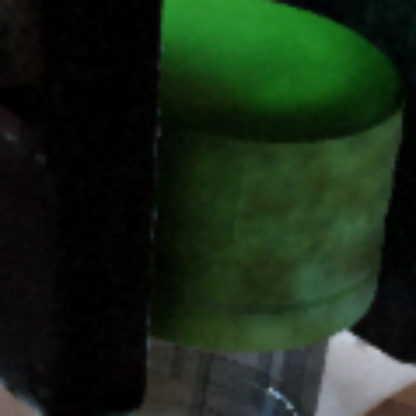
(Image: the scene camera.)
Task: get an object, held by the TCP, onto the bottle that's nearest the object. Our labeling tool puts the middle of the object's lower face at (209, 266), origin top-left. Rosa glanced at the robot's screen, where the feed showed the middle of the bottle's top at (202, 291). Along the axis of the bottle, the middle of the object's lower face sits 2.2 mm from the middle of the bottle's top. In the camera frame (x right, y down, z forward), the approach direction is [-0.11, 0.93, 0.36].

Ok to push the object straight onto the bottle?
Yes. It's lined up and straight, so push it straight on.
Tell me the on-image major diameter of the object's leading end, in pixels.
333 px
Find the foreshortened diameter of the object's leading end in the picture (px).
159 px
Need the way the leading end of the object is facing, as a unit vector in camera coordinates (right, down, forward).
[-0.10, 0.93, 0.36]
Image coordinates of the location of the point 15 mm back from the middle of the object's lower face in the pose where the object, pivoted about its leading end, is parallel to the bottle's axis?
(237, 92)
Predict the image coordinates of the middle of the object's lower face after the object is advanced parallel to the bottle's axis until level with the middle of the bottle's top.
(205, 291)
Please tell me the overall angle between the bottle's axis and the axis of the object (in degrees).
1 degree
